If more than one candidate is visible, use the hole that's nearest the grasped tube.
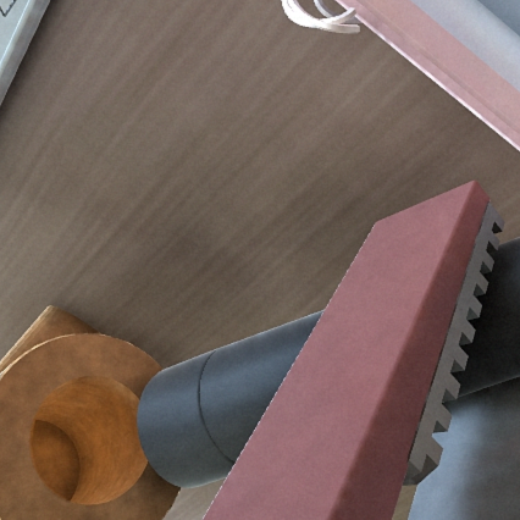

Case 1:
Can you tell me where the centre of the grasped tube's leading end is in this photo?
[183, 425]

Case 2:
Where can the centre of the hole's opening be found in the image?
[94, 437]

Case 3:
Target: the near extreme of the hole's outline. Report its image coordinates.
[33, 465]

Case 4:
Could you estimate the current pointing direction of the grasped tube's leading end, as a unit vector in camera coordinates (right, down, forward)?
[-0.75, 0.40, 0.53]

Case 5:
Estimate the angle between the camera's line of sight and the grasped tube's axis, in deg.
41

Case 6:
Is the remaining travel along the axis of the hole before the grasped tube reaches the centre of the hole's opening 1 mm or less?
No

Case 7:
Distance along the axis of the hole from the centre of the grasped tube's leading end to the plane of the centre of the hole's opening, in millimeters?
9.1 mm

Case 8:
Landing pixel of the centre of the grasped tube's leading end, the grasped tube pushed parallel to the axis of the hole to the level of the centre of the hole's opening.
[162, 435]

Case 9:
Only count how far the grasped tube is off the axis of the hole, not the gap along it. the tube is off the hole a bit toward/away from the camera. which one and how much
away, 13.4 mm

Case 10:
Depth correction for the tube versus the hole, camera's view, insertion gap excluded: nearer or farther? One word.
nearer

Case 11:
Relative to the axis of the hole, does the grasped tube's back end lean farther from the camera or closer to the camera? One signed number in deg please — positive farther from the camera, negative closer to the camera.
10

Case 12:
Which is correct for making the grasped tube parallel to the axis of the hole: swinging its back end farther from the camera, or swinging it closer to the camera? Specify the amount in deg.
10° closer
